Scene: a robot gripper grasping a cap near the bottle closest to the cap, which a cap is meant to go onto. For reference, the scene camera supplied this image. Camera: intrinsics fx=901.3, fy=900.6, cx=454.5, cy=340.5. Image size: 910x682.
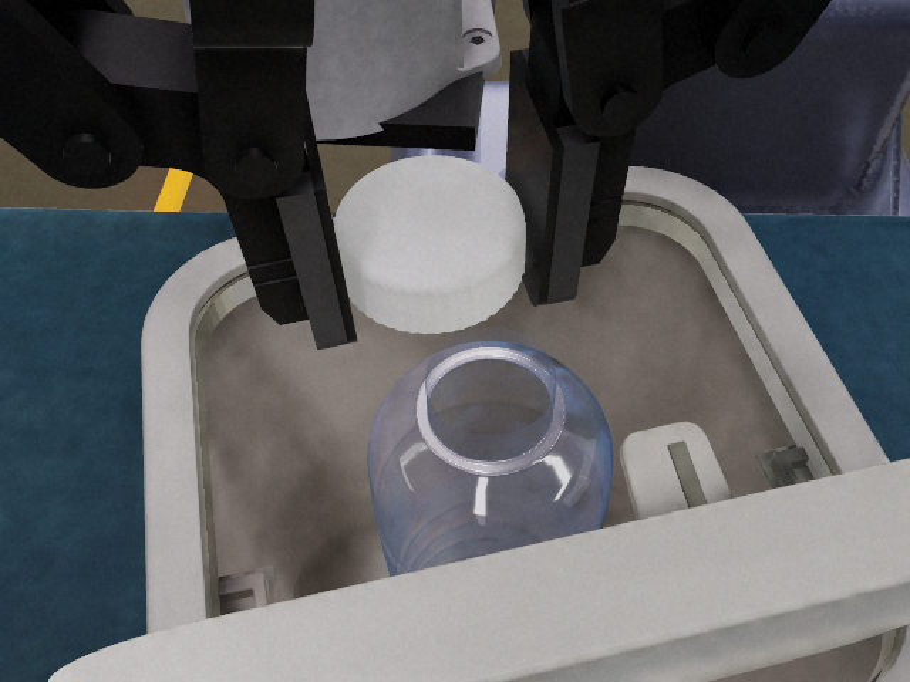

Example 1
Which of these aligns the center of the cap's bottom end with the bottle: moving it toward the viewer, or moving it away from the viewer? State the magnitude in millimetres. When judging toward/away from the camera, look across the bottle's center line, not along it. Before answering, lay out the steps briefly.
Bottom at x=432, y=262, bottle at x=490, y=406
Gap along the axis ≈ 39.0 mm
Pushed straight on, it lands at x=442, y=389
Its miss has a component of 18.3 px away from the viewer
Scale that way ≈ 4.11 px/mm
Offset = 18.3 / 4.11 = 4.5 mm
=> Toward, 4.5 mm
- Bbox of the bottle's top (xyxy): [413, 344, 567, 474]
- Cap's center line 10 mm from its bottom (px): x=428, y=220
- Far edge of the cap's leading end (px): x=431, y=197
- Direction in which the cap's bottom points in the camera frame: [0.03, 0.61, 0.79]
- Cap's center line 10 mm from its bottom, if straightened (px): x=428, y=220
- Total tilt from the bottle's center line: 0°
